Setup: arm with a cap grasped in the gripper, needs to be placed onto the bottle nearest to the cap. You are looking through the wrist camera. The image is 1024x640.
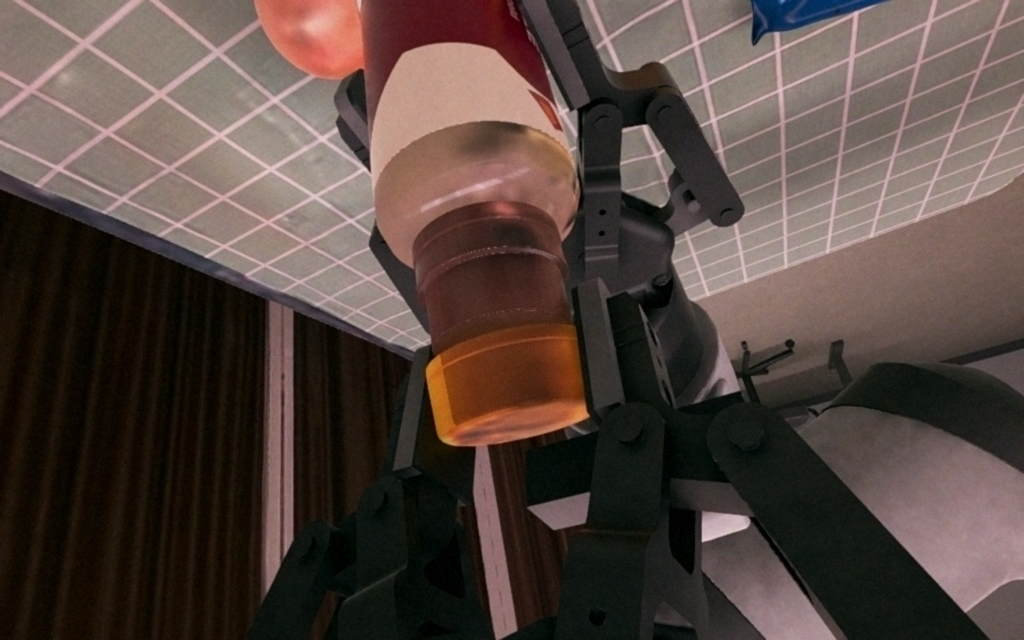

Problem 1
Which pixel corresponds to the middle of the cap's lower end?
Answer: (508, 357)
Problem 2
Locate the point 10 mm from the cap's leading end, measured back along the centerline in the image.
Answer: (517, 397)
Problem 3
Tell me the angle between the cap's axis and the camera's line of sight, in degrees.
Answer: 73
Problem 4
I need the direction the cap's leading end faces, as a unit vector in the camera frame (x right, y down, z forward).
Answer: [-0.21, -0.91, 0.36]
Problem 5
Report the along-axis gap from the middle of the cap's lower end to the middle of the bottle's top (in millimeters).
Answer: 3.8
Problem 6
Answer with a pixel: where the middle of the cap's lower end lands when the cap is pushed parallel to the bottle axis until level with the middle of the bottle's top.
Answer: (506, 342)
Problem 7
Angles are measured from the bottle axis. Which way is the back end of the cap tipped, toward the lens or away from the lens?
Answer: Away from the lens
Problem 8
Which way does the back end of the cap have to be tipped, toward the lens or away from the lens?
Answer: Toward the lens
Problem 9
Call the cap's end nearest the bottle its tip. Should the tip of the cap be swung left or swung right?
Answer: It should be swung right.
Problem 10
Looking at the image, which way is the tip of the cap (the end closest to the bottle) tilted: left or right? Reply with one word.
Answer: left
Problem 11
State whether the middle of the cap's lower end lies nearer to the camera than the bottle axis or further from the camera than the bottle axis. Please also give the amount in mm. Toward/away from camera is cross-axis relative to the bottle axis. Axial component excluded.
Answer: 0.0 mm
